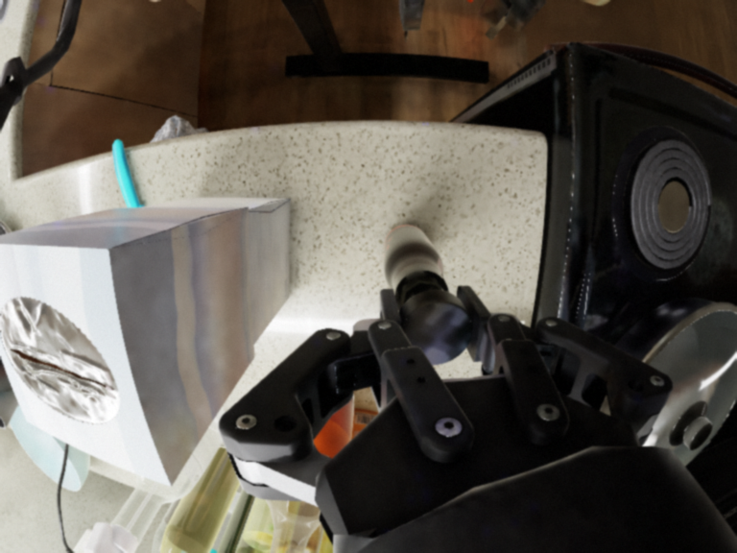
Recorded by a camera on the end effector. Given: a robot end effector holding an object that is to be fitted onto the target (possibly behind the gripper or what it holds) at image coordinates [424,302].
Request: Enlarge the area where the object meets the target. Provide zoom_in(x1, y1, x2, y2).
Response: zoom_in(330, 220, 490, 380)
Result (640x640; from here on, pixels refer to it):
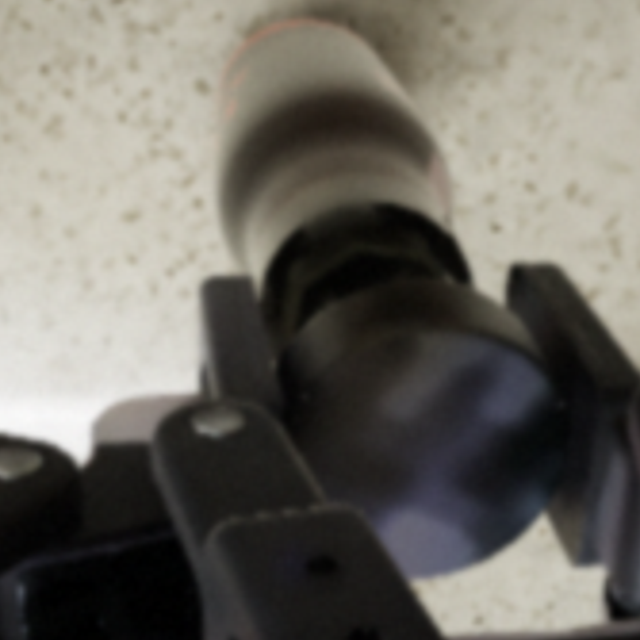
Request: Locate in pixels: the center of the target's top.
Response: (375,330)
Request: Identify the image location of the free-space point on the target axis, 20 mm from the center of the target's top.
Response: (391,385)
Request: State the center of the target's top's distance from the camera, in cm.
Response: 19.6 cm
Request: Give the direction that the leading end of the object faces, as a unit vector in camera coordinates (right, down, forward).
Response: [-0.03, -0.40, 0.91]
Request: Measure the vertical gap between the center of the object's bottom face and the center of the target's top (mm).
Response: 40 mm
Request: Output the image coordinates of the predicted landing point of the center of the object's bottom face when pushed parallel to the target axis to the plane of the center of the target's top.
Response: (368,290)
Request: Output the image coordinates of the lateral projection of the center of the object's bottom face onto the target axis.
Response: (412,452)
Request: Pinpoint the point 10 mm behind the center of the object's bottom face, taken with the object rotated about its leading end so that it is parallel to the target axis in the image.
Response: (416,441)
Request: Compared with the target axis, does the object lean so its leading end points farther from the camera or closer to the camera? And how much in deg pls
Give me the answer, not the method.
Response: closer, 9°
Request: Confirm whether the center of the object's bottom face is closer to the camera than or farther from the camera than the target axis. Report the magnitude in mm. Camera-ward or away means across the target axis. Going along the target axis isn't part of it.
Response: closer, 6 mm
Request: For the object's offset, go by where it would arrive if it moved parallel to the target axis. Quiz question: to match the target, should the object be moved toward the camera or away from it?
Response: Away from it
